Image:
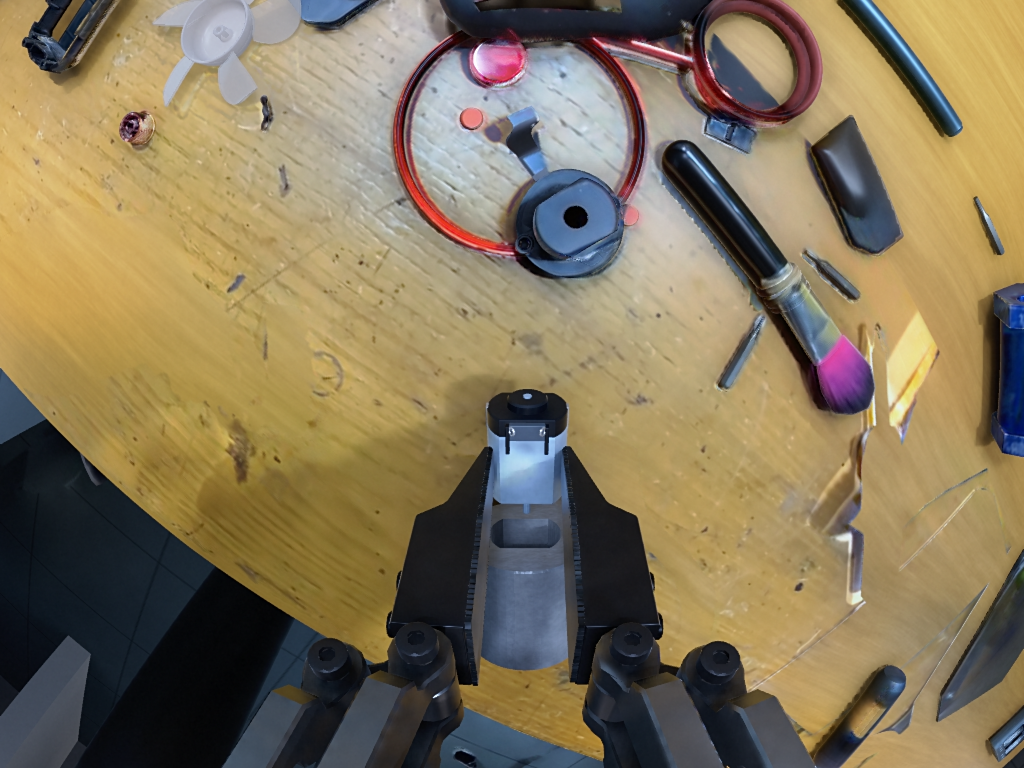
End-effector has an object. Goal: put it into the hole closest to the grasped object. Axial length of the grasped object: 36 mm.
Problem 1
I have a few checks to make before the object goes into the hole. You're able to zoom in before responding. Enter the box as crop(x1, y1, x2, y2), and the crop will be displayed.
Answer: crop(420, 330, 710, 620)
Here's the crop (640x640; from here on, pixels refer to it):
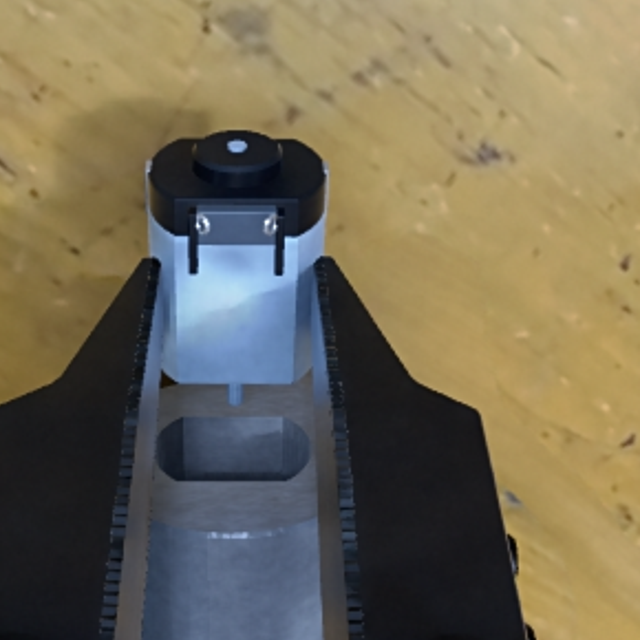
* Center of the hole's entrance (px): (232, 447)
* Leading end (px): (235, 402)
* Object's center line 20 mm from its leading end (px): (236, 269)
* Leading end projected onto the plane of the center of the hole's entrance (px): (235, 460)
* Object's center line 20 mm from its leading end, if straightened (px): (234, 257)
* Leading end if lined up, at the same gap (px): (231, 390)
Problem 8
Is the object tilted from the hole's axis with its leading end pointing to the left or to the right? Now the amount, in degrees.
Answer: 1° left
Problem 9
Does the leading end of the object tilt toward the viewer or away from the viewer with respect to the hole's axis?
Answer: Away
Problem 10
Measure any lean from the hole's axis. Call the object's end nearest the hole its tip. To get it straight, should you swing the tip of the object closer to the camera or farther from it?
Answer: closer
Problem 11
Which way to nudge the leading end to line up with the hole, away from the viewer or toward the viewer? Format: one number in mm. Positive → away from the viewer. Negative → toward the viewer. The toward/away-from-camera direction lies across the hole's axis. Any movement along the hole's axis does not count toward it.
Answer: 3.1
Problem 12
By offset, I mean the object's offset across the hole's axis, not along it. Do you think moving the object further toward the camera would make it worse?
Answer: Yes
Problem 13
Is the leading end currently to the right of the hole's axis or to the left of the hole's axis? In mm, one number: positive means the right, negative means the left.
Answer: 0.4
